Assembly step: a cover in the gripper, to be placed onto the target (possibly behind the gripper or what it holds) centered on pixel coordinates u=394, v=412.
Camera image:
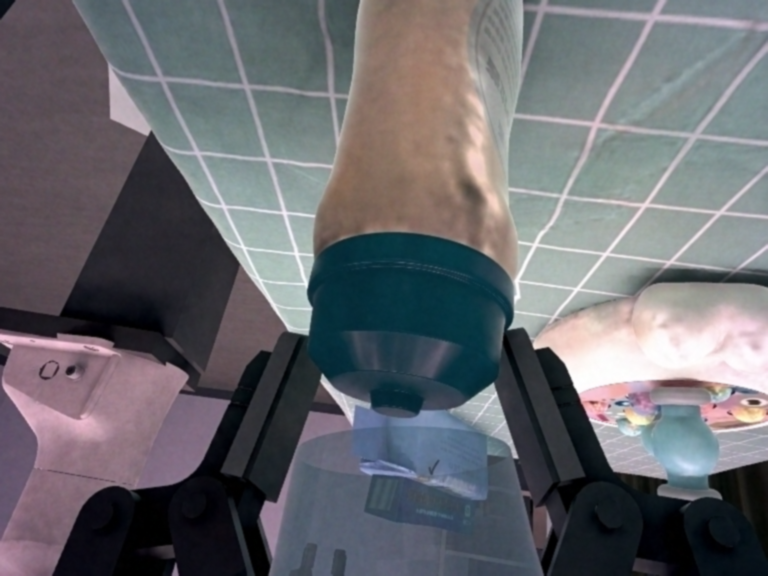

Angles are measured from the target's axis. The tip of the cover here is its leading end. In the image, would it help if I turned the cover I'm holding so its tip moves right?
Yes
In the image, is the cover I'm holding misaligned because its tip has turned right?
No
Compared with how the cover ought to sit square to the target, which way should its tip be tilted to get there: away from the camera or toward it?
Toward it
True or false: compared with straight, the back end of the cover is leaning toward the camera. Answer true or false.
true
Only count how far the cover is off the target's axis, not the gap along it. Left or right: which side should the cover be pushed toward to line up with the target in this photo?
left
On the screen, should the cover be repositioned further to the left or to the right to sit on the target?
It should be repositioned further to the left.
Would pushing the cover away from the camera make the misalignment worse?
Yes
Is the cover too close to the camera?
No.
